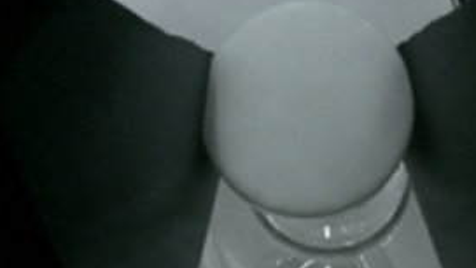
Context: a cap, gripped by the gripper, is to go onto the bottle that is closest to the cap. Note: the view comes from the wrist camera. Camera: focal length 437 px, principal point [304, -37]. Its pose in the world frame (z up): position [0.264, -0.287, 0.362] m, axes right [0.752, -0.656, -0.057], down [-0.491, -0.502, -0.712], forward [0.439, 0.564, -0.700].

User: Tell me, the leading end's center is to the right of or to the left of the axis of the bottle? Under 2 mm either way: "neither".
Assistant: Left
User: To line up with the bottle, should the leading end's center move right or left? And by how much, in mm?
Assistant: 4 mm right
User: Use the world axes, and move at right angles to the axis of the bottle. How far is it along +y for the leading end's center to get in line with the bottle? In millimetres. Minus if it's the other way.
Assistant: -2
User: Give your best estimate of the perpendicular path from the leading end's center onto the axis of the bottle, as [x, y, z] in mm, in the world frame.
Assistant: [2.7, -2.2, 0.0]
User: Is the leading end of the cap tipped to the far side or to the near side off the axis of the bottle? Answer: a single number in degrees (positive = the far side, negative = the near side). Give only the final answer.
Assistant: 12
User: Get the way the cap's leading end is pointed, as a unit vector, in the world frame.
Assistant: [0.11, 0.17, -0.98]
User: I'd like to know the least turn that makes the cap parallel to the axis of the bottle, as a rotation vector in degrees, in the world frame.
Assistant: [-10, 6, 0]
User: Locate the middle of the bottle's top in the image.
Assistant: [325, 134]
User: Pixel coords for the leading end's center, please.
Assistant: [307, 111]
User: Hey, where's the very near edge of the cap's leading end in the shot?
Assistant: [314, 224]
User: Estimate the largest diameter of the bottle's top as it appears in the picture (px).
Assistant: 162
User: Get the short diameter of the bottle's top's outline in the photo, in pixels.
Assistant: 157
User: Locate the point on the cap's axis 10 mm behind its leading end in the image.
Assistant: [306, 96]
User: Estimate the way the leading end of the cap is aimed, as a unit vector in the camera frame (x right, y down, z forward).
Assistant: [0.02, 0.55, 0.83]
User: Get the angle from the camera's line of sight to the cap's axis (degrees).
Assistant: 15
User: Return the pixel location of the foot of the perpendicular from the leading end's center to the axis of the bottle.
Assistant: [324, 110]
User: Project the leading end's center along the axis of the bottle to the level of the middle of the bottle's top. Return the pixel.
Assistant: [309, 134]
